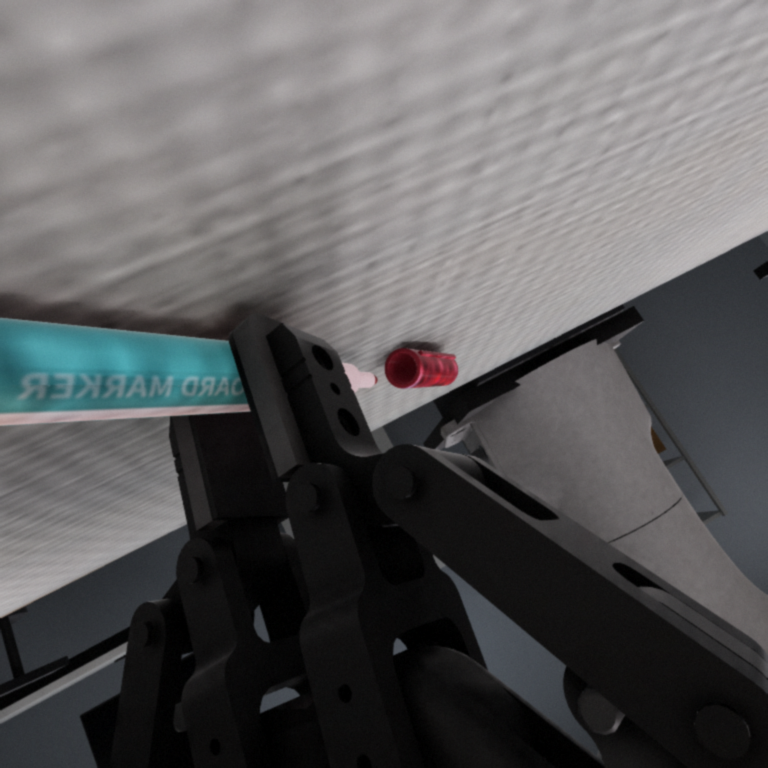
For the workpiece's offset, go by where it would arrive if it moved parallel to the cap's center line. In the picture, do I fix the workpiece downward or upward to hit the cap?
Fix it upward in the picture.
